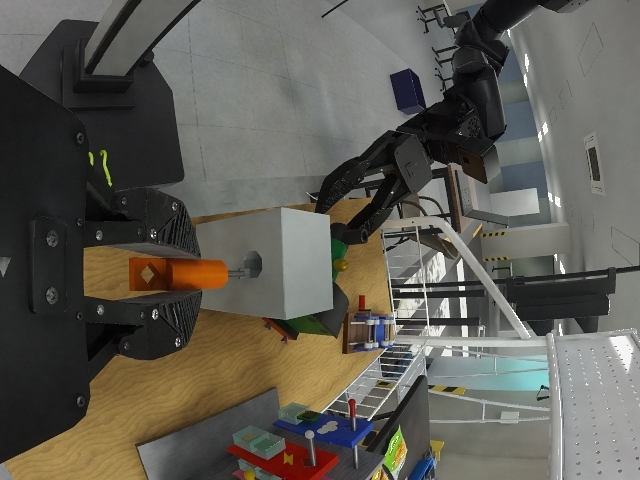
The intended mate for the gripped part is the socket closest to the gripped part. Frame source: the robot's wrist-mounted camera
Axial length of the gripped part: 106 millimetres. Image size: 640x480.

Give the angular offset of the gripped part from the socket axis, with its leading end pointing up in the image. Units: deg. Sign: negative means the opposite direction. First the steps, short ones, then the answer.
Leading end at (249, 273)
50 mm back along its center line: (203, 274)
If it were straight, that would be at (195, 275)
The difference has a component of 1.7 px up in the image
At about 1.5 px/mm, that's 1.7 / 1.5 = 1.1 mm
Its back end leans asin(1.1 / 50) = 1° that way, so its leading end points down in the image
So: -1
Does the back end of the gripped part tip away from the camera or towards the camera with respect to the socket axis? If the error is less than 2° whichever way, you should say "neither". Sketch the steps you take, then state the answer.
If it were straight, the gripped part would be seen about 49° from end-on
It's seen about 38° from end-on
Its back end leans 49 - 38 = 11° towards the camera, so its leading end points away from the camera
So: towards
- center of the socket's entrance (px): (252, 264)
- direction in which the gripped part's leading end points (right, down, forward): [0.43, 0.07, 0.90]
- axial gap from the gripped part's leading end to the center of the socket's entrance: 1.7 mm
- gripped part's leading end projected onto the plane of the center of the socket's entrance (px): (251, 273)
